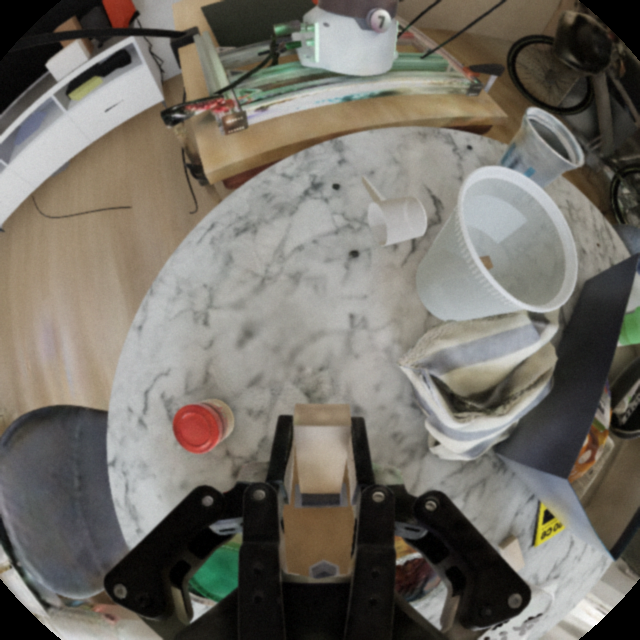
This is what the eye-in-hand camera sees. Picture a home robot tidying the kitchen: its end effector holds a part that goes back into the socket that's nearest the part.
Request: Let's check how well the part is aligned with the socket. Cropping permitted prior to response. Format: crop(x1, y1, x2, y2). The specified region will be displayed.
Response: crop(210, 340, 410, 540)
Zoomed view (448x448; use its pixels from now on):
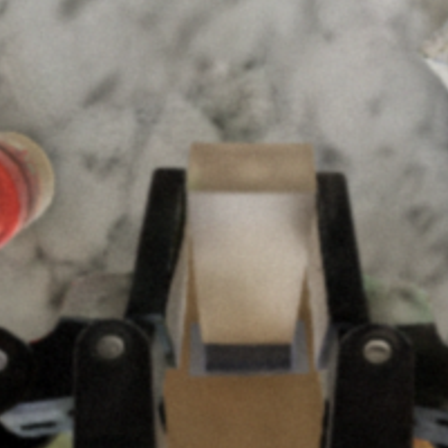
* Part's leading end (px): (247, 324)
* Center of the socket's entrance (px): (248, 348)
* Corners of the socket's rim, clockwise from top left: (201, 328), (293, 325), (297, 368), (200, 371)
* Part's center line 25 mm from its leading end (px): (248, 285)
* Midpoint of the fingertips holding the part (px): (251, 198)
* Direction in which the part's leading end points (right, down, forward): [-0.01, 0.85, 0.53]
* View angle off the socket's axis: 30.1°
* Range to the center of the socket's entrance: 20.1 cm
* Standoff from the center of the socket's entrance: 10.0 mm
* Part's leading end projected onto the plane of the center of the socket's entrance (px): (247, 341)
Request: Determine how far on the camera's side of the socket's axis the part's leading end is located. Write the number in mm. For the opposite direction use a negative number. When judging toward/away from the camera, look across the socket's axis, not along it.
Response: -2.7
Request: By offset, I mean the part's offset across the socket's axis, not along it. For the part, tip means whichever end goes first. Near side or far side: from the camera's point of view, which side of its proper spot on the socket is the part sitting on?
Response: Far side
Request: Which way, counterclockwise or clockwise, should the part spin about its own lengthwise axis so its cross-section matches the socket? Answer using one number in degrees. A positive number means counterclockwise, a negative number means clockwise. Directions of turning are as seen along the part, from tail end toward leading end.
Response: 2.0
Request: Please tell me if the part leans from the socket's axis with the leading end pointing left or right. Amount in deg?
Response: 1.1° left
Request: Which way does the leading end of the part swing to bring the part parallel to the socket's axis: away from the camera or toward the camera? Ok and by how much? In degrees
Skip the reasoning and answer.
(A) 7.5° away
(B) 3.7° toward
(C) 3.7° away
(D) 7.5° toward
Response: D
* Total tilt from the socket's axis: 7.6°
